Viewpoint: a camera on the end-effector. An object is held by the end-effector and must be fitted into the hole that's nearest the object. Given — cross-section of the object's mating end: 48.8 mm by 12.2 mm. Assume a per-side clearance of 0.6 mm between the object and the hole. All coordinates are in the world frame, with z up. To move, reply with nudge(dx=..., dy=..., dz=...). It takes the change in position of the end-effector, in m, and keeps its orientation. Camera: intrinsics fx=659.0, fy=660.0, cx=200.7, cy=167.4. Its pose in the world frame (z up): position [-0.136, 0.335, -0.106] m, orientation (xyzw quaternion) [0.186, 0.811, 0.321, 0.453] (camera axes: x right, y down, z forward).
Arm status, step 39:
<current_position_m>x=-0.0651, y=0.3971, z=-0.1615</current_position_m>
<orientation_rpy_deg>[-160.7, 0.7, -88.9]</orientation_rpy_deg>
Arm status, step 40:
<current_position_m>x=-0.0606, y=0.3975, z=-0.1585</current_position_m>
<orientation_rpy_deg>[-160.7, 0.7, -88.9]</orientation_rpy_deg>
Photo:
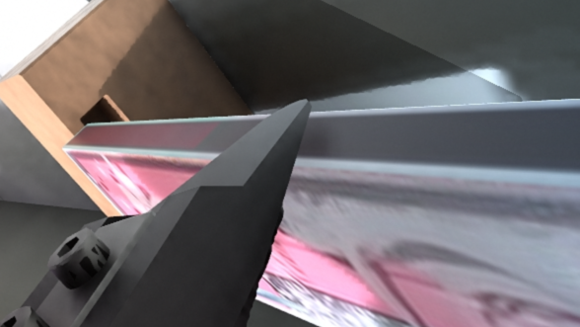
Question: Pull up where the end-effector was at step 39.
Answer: x=-0.0651, y=0.3971, z=-0.1615

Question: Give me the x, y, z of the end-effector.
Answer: x=-0.0606, y=0.3975, z=-0.1585

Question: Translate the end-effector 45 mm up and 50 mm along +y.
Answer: nudge(dx=0.0000, dy=0.0500, dz=0.0450)
